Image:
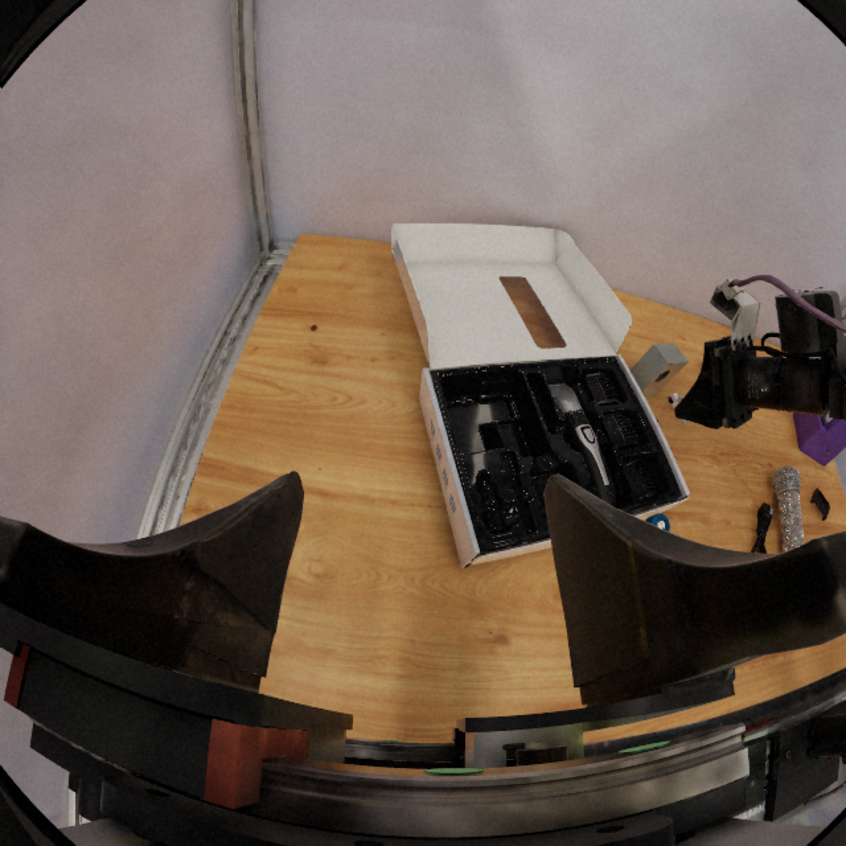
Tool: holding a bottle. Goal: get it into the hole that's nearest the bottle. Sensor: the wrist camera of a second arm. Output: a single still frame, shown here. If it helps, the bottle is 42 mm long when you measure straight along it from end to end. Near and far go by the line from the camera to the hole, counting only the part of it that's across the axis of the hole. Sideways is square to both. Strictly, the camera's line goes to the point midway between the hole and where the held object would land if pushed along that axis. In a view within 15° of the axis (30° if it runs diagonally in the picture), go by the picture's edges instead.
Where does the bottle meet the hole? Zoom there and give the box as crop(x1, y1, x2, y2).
crop(620, 320, 760, 460)
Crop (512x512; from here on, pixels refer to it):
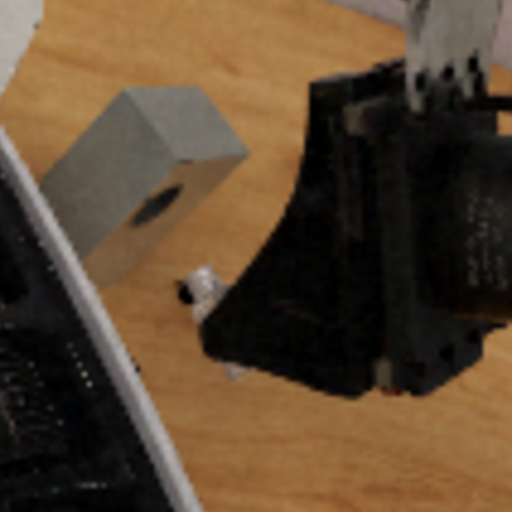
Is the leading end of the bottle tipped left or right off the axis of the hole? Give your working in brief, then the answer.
Leading end at (197, 271)
30 mm back along its center line: (238, 343)
If it were straight, that would be at (243, 338)
The difference has a component of 6.9 px left
At about 2.69 px/mm, that's 6.9 / 2.69 = 2.6 mm
Its tail end leans asin(2.6 / 30) = 5° that way, so its leading end points right
Answer: right
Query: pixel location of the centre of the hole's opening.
(155, 206)
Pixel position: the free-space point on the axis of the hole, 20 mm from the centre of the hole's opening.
(186, 248)
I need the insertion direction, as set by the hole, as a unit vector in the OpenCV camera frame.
[-0.38, -0.81, 0.44]
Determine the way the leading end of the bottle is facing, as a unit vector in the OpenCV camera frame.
[-0.37, -0.86, 0.34]
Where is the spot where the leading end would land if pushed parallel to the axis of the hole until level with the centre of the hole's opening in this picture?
(148, 203)
